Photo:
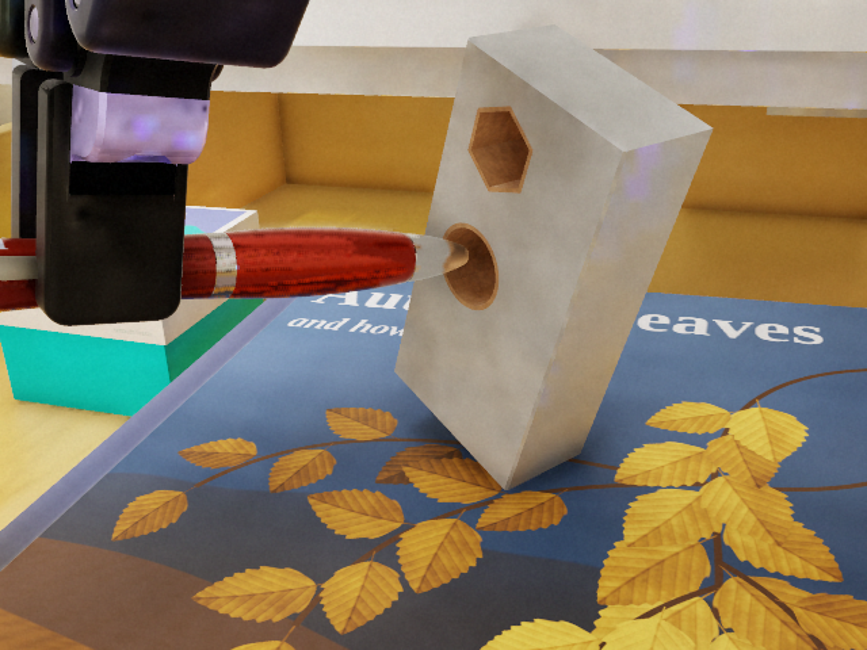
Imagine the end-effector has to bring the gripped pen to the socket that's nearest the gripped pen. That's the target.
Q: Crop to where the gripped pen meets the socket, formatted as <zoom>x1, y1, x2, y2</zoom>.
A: <zoom>310, 140, 520, 350</zoom>
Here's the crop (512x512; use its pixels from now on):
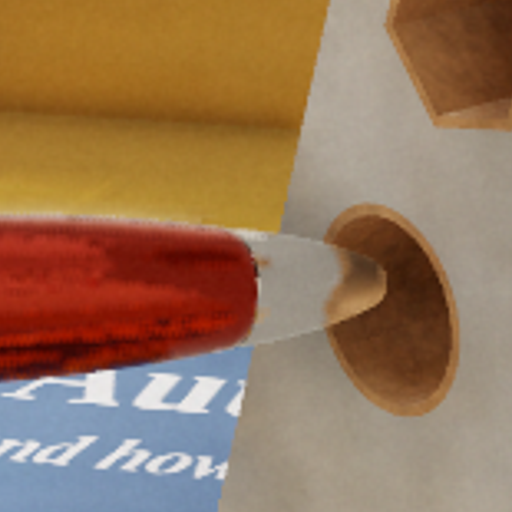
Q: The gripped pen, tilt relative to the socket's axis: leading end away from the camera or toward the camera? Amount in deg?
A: toward, 1°
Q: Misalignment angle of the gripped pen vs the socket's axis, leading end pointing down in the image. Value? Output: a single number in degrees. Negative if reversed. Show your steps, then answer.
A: Leading end at [375, 282]
30 mm back along its center line: [66, 295]
If it were straight, that would be at [85, 371]
The difference has a component of 78.4 px up in the image
At about 12.69 px/mm, that's 78.4 / 12.69 = 6.2 mm
Its tail end leans asin(6.2 / 30) = 12° that way, so its leading end points down in the image
Answer: 12
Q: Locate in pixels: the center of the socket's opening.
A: [386, 311]
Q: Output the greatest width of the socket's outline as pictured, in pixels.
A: 197 px
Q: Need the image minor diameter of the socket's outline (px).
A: 118 px
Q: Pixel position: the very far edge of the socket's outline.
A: [331, 327]
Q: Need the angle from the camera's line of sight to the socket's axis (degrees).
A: 53°
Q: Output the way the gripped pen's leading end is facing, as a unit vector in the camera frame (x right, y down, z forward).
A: [0.83, -0.07, 0.55]
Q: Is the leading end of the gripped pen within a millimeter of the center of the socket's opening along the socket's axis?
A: yes
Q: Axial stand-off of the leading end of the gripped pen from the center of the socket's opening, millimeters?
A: 0.6 mm
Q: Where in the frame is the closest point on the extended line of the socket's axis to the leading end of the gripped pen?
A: [381, 312]
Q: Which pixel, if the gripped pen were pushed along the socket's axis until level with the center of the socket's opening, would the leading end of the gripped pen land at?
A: [381, 280]
